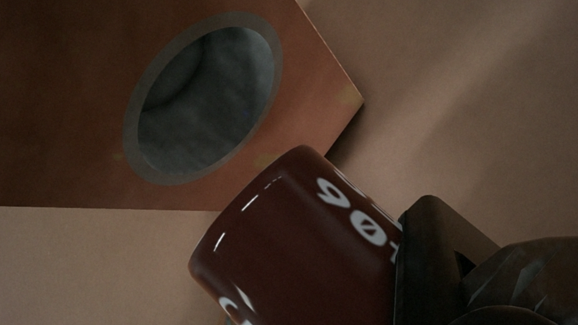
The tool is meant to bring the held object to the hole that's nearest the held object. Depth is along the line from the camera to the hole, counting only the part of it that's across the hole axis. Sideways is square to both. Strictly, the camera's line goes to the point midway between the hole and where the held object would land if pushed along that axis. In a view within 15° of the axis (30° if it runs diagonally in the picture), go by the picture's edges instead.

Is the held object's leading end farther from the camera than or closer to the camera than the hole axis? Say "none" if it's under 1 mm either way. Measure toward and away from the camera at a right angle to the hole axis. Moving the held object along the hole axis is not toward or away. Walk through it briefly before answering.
Leading end at (249, 205), hole at (214, 107)
Gap along the axis ≈ 16.0 mm
Pushed straight in, it lands at (191, 151)
Its miss has a component of 12.6 px farther from the camera
Scale that way ≈ 3.24 px/mm
Offset = 12.6 / 3.24 = 3.9 mm
Final answer: farther
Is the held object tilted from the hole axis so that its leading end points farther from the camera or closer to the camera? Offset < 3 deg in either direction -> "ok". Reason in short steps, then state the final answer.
If it were straight, the held object would be seen about 67° from end-on
It's seen about 80° from end-on
Its back end leans 80 - 67 = 13° farther from the camera, so its leading end points closer to the camera
Final answer: closer
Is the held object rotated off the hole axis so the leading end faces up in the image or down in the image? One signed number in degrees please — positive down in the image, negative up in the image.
-2
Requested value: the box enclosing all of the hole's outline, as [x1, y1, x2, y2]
[137, 26, 273, 174]
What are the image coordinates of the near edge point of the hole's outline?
(170, 60)
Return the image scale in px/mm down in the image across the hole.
5.6
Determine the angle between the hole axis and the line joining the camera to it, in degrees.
54
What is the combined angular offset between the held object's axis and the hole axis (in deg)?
13
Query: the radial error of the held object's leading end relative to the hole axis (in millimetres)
9.6
